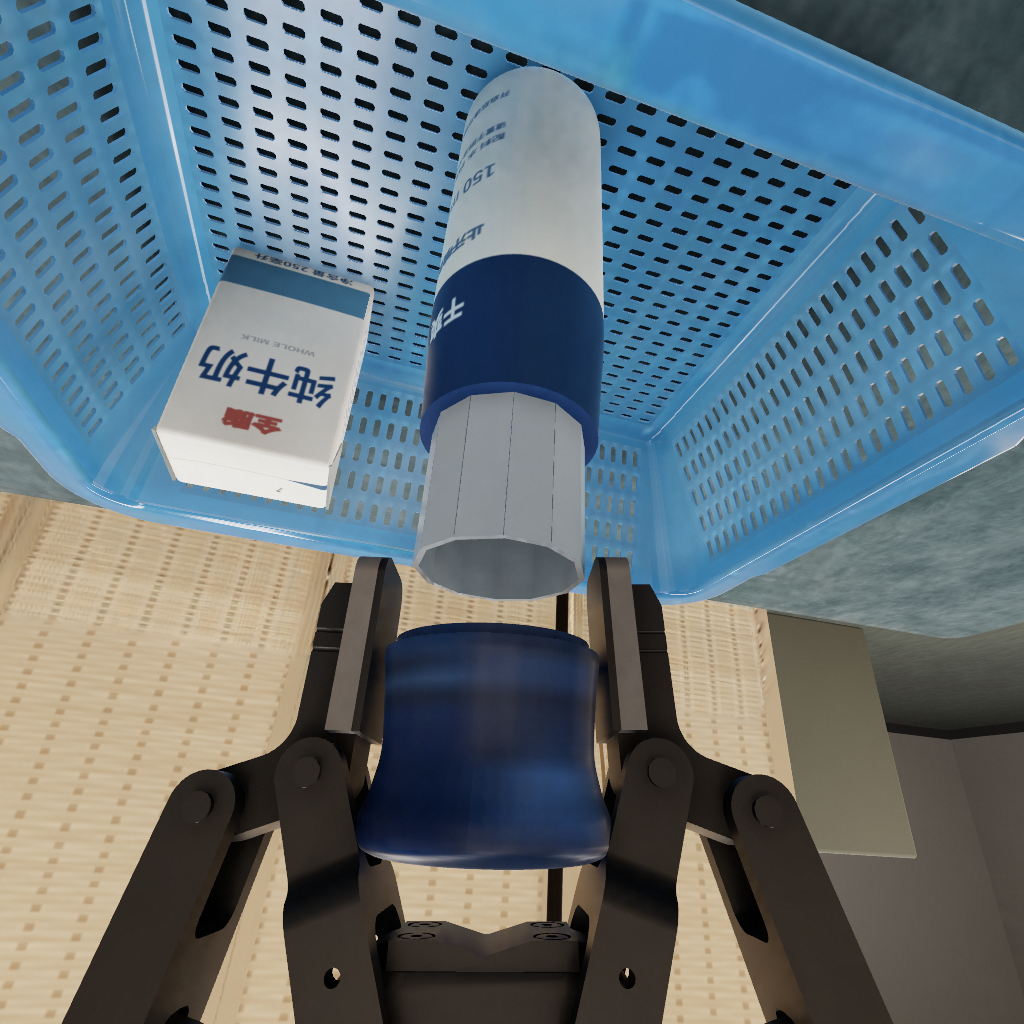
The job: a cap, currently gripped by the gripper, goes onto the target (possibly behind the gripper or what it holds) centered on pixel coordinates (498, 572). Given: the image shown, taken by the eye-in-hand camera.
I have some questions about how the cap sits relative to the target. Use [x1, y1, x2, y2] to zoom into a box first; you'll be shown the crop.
[280, 450, 740, 910]
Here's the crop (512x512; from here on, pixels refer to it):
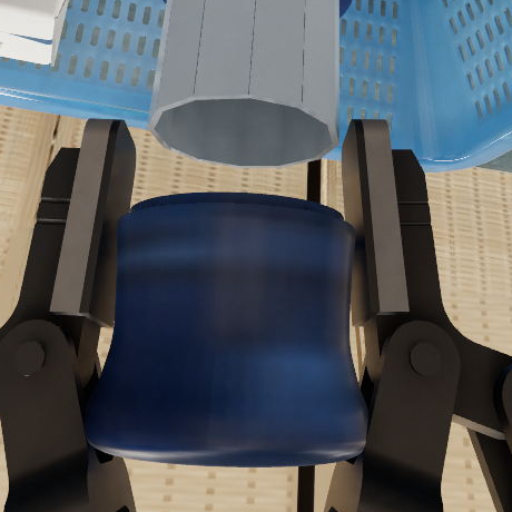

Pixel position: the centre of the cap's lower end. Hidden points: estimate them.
[237, 218]

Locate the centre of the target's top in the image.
[243, 136]

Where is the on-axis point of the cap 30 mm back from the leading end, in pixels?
[229, 391]

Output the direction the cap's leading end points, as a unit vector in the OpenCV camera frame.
[0.03, -0.90, 0.43]

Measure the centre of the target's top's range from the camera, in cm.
12.9 cm

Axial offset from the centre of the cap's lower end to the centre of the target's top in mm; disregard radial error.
16.0 mm

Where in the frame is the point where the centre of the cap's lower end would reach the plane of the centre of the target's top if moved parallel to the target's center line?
[243, 141]

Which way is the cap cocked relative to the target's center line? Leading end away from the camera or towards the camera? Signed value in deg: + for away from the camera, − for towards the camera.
-3

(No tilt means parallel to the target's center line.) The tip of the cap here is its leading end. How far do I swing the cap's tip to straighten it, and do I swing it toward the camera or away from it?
3°, away from the camera

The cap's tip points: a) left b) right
a

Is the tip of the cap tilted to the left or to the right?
The tip is tilted to the left.

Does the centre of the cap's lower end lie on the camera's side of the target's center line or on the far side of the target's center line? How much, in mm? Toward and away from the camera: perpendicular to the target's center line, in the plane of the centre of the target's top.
Far side, 2.7 mm

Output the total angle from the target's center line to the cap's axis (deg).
4°
